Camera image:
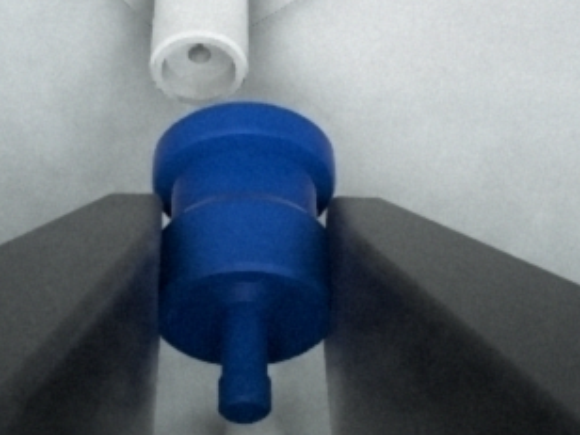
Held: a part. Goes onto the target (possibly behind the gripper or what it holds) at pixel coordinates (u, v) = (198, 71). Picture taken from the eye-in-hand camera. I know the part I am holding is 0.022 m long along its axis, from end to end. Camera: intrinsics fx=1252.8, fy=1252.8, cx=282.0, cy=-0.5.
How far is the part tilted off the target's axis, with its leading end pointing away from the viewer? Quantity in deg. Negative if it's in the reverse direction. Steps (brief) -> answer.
If it were straight, the part would be seen about 45° from end-on
It's seen about 51° from end-on
Its tail end leans 51 - 45 = 6° away from the viewer, so its leading end points toward the viewer
Answer: -6
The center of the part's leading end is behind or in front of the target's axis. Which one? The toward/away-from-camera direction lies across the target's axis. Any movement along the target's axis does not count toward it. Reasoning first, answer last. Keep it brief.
Leading end at (244, 158), target at (198, 71)
Gap along the axis ≈ 7.7 mm
Pushed straight on, it lands at (243, 93)
Its miss has a component of 21.2 px away from the viewer
Scale that way ≈ 8.86 px/mm
Offset = 21.2 / 8.86 = 2.4 mm
Answer: behind
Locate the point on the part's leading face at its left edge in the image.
(153, 157)
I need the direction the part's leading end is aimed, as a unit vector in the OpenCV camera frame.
[-0.02, -0.69, 0.72]
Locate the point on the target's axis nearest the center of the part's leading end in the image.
(196, 136)
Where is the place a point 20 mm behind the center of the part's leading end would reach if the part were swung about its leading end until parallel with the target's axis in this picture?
(244, 368)
